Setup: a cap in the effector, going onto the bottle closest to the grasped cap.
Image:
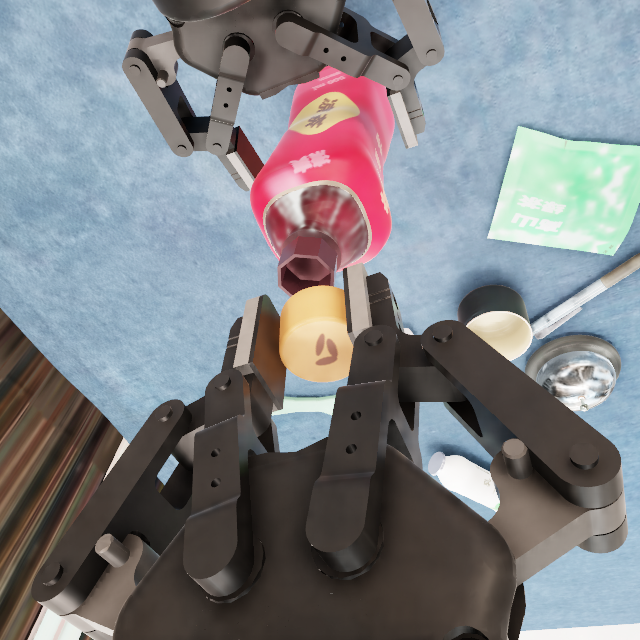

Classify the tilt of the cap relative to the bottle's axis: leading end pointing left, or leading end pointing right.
Left
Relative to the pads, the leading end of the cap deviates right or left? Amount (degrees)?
Left, 1°
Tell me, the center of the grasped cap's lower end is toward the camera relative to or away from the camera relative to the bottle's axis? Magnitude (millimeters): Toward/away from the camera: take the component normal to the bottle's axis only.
Toward, 6.8 mm
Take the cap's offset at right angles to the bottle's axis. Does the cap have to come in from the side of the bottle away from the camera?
No
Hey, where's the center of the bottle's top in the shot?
(305, 279)
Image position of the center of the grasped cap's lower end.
(322, 319)
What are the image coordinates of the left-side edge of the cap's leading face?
(280, 314)
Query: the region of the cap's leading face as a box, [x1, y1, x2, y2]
[280, 284, 364, 350]
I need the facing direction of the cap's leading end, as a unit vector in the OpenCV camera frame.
[-0.02, -0.63, 0.77]
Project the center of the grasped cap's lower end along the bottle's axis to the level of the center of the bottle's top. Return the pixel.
(331, 270)
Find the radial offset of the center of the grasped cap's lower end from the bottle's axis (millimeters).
11.6 mm
